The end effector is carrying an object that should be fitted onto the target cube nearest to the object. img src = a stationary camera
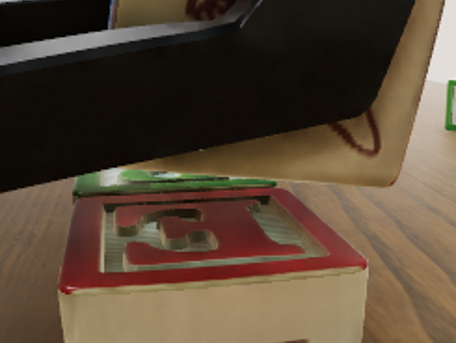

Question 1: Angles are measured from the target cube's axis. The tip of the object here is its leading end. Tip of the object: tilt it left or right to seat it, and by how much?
Right by 9°
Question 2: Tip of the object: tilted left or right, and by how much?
Left by 9°
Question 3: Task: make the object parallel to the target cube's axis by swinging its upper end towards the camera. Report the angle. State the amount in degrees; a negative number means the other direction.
-10
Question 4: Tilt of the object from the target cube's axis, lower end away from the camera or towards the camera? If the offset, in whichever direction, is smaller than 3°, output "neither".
away
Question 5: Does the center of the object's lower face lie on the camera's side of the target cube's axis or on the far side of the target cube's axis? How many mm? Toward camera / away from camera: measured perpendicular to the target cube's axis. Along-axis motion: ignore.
far side, 5 mm
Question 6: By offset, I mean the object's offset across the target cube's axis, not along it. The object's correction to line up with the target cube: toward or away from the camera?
Toward
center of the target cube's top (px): (198, 225)
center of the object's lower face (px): (228, 130)
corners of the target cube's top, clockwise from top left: (72, 195), (287, 184), (380, 264), (52, 291)
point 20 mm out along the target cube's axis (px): (197, 45)
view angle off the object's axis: 70°
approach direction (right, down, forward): [-0.02, 0.98, 0.22]
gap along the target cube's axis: 10 mm
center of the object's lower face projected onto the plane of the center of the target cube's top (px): (228, 211)
